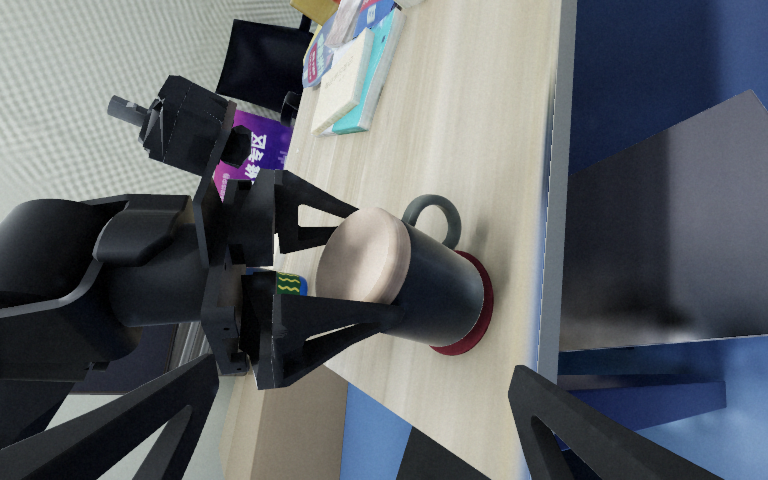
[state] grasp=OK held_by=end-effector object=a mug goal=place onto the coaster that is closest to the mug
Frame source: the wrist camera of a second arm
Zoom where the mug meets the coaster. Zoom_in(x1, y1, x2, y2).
zoom_in(250, 130, 590, 470)
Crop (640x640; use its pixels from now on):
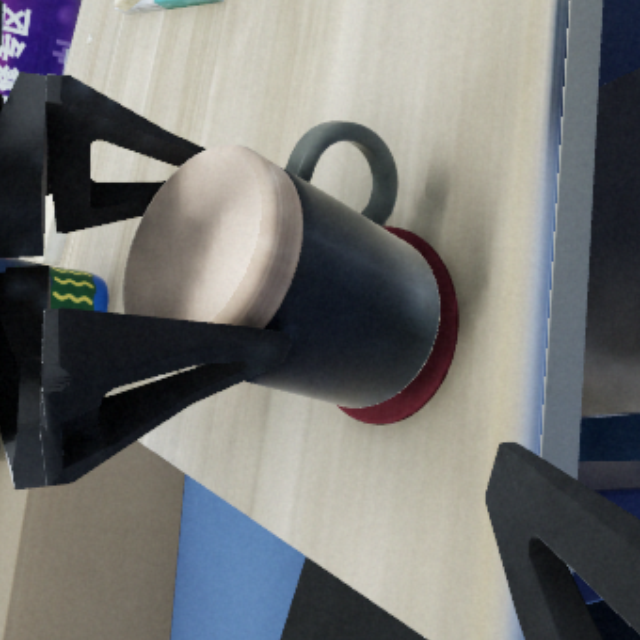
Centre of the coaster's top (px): (371, 320)
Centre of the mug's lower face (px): (361, 318)
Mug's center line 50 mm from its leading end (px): (290, 286)
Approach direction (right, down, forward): [0.81, 0.24, 0.54]
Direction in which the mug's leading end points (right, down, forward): [0.68, 0.37, 0.63]
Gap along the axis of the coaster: 15.2 mm
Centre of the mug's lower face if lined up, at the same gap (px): (349, 316)
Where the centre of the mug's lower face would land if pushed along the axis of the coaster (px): (383, 322)
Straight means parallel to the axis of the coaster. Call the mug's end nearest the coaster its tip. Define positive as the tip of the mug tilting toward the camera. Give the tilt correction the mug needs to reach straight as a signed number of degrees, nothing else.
8
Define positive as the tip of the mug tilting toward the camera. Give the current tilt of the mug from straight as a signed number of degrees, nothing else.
-8
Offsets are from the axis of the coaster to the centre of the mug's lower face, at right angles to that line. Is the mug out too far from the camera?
No
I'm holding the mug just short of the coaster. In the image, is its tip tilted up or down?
Down
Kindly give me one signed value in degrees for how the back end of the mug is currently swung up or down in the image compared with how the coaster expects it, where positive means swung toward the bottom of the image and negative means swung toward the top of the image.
-8°
